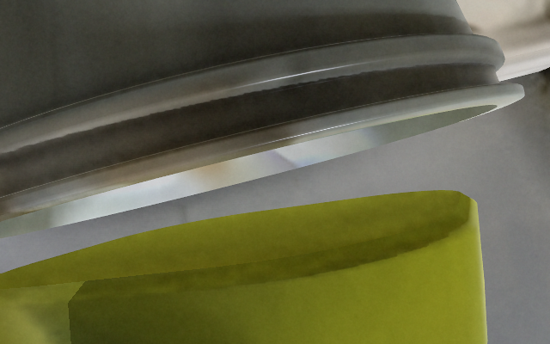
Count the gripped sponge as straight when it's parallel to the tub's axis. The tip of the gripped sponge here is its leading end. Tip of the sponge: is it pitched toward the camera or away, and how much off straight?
Toward, 2°

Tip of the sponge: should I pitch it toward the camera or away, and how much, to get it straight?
Away, 2°

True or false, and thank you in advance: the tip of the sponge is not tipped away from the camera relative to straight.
True

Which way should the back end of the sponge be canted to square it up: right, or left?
It should be canted right.

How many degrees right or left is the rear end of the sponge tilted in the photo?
5° left.

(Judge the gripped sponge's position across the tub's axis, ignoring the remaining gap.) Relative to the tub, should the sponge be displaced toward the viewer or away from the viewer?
Away from the viewer

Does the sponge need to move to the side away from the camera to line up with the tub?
Yes

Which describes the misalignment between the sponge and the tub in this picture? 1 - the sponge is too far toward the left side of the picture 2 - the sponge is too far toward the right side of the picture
1
